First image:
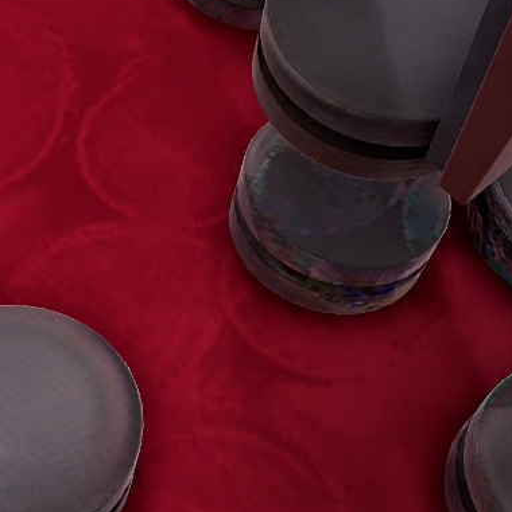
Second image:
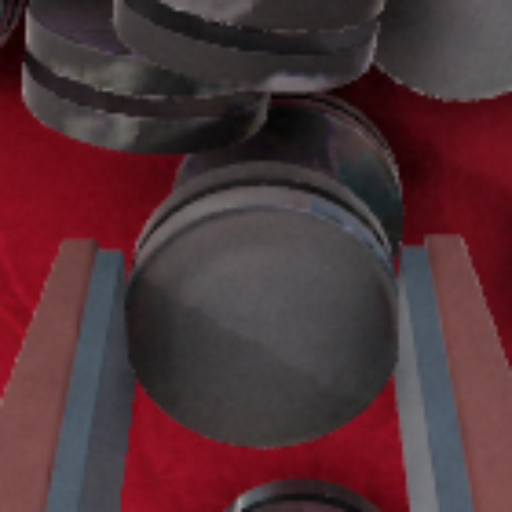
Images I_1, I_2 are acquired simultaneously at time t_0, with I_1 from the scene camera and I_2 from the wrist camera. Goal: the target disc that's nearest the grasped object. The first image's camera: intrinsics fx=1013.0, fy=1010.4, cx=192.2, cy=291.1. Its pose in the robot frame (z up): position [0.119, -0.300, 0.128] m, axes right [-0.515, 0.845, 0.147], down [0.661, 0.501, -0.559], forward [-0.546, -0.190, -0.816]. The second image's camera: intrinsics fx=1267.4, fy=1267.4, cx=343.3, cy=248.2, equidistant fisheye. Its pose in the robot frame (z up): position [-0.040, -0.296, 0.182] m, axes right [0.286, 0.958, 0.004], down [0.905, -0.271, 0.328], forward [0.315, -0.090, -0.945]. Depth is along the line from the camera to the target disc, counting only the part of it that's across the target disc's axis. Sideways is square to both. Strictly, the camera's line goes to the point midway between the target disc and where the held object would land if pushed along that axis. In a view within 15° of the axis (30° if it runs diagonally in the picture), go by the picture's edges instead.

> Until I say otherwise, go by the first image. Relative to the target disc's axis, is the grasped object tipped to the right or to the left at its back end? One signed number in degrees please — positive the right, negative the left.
0
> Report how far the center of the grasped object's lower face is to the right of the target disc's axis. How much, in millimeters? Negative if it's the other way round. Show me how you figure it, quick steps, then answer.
Leading end at [369, 82], target disc at [348, 180]
Gap along the axis ≈ 20.0 mm
Pushed straight on, it lands at [332, 176]
Its miss has a component of 16.7 px to the left
Scale that way ≈ 6.5 px/mm
Offset = 16.7 / 6.5 = 2.6 mm
Answer: -2.6
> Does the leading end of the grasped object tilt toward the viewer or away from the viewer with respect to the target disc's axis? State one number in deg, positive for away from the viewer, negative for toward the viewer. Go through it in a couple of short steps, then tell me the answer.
Leading end at [369, 82]
10 mm back along its center line: [389, 33]
If it were straight, that would be at [392, 26]
The difference has a component of 6.5 px toward the viewer
At about 4.92 px/mm, that's 6.5 / 4.92 = 1.3 mm
Its back end leans asin(1.3 / 10) = 7° that way, so its leading end points away from the viewer
Answer: 7
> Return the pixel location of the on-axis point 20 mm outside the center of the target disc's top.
[388, 87]
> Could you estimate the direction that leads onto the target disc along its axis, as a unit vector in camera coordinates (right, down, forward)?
[-0.15, 0.56, 0.82]
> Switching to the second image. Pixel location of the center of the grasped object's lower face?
[262, 282]
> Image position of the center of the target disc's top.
[285, 221]
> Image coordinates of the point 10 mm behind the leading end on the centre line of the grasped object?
[262, 321]
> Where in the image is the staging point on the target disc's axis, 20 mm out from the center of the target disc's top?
[279, 270]
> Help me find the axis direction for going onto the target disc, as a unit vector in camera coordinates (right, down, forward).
[0.00, -0.33, 0.94]
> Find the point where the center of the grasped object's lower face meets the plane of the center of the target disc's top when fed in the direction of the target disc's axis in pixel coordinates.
[270, 231]
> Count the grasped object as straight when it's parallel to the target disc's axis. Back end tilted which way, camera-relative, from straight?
Away from the camera.
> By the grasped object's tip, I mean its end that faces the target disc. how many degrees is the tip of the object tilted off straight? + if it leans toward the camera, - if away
+6°
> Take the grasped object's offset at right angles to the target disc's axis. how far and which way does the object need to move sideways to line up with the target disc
1.8 mm right
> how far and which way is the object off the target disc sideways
1.8 mm left
